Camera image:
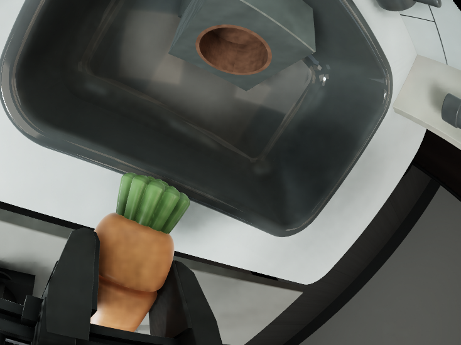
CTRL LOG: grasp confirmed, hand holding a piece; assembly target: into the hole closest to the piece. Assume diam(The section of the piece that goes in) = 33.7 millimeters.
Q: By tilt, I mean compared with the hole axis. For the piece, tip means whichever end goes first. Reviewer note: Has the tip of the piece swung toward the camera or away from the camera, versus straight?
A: The tip has swung 3.3° toward the camera.
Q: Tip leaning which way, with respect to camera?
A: Toward the camera.
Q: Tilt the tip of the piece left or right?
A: Left
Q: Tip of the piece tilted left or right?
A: Right
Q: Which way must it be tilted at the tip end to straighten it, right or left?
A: left
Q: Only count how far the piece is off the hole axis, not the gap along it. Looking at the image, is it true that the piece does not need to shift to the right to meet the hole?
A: No
